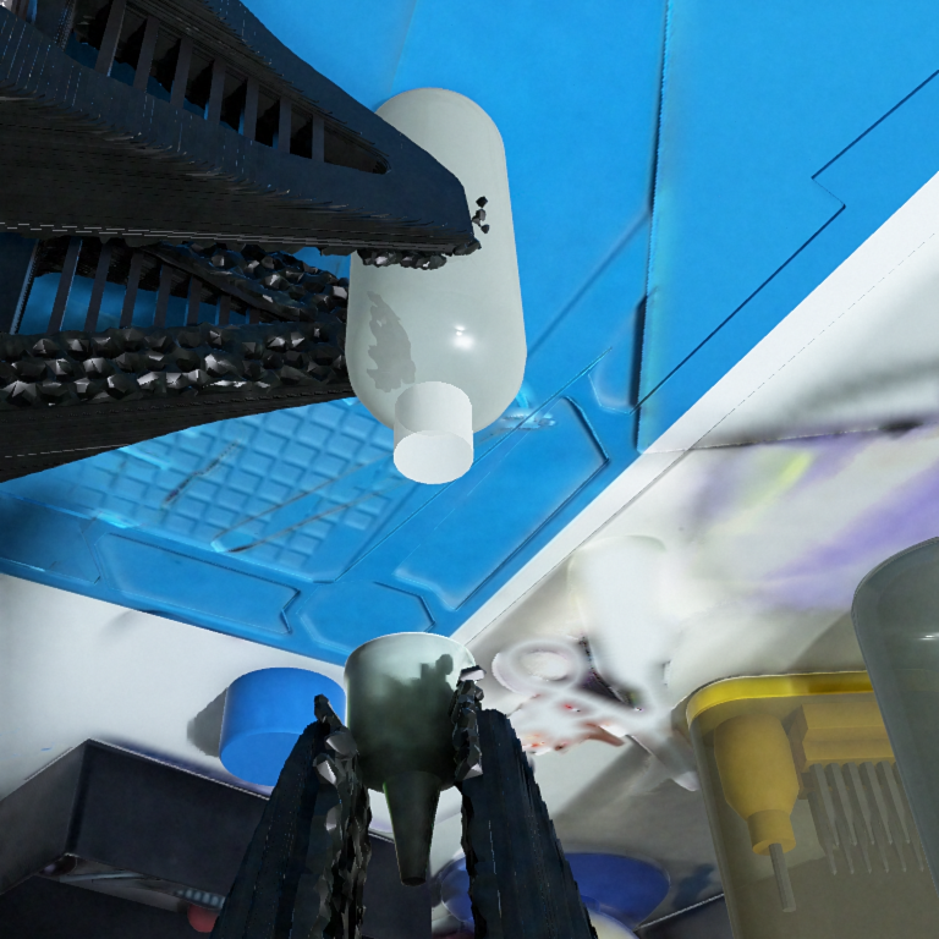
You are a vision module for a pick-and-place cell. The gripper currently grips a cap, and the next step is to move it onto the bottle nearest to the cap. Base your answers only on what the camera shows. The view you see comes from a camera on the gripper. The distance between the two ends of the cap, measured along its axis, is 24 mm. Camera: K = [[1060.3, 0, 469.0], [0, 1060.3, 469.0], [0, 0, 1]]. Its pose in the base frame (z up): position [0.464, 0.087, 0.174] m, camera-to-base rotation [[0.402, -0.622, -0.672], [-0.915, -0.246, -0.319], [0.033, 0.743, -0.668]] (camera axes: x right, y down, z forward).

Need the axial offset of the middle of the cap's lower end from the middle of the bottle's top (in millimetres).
33.9 mm
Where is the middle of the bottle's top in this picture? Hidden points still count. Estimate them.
(433,457)
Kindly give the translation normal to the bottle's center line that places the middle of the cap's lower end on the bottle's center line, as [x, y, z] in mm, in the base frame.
[-0.7, -3.5, 0.0]
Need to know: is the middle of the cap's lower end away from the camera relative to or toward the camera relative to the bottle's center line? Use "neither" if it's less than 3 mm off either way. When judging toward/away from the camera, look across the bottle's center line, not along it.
neither
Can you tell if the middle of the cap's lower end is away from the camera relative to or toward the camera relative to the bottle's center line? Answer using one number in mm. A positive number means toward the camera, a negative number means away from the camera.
1.9
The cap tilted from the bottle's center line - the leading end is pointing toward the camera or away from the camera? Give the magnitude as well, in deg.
away, 0.2 degrees
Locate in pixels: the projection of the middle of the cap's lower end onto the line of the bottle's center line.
(436,677)
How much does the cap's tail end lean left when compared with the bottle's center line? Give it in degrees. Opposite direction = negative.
-1.4
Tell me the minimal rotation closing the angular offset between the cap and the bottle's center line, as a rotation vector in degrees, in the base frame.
[-1, -1, 0]
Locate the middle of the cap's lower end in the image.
(410,668)
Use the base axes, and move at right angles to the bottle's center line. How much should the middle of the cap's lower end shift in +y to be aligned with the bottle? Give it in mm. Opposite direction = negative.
-3.5
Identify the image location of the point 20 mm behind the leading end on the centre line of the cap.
(414,842)
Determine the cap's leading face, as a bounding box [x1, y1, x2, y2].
[343, 631, 475, 702]
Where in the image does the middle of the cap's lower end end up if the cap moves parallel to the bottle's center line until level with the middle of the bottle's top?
(411,447)
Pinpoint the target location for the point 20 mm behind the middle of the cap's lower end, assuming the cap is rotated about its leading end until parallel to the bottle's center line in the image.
(409,843)
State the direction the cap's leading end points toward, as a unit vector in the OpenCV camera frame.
[-0.06, -0.74, 0.67]
